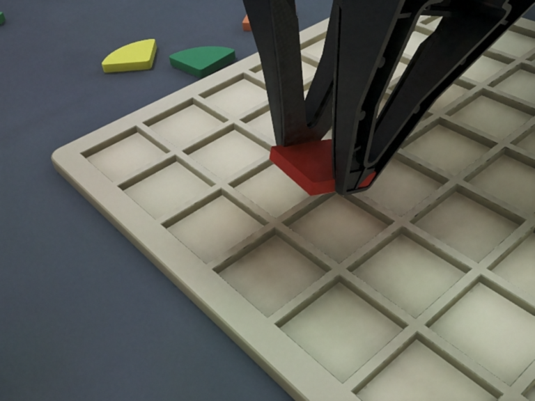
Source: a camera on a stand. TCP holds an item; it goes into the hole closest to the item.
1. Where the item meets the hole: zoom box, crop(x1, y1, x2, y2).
crop(180, 50, 440, 310)
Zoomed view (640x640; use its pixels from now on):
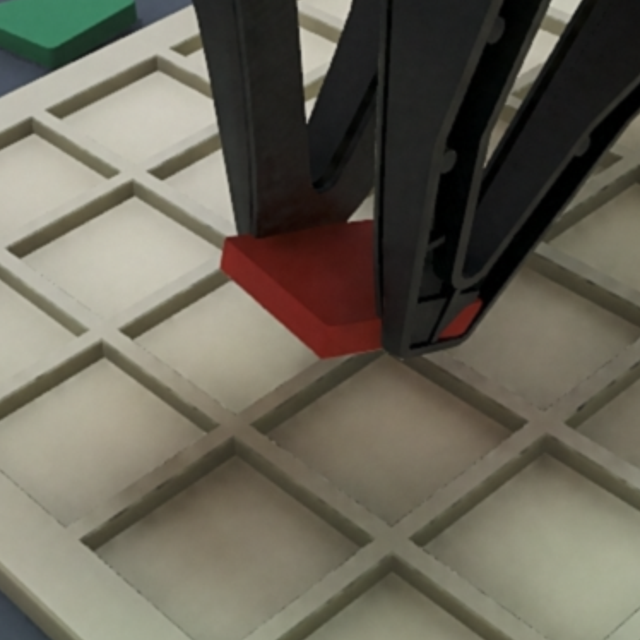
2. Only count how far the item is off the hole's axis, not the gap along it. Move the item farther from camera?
No
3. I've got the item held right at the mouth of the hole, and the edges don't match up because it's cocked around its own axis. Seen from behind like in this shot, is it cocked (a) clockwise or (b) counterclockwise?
a
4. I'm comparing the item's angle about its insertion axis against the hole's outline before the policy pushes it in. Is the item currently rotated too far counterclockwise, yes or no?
No.
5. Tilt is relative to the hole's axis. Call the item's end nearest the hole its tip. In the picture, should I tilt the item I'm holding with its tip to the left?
No
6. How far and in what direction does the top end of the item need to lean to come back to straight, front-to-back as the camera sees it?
12° toward the camera
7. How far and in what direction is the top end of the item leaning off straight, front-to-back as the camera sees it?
12° away from the camera
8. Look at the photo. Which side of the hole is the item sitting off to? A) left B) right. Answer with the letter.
A
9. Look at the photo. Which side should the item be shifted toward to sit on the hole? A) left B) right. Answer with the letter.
B
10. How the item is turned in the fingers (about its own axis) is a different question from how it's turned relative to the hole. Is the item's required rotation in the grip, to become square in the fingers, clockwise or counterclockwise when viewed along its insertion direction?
Counterclockwise
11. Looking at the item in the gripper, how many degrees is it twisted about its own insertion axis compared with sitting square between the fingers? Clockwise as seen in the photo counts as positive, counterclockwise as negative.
10°
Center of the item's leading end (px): [345, 301]
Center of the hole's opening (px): [388, 423]
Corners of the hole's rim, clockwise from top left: [251, 424], [385, 334], [528, 422], [390, 525]
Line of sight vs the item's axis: 64°
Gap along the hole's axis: 16.3 mm
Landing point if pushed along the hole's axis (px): [347, 392]
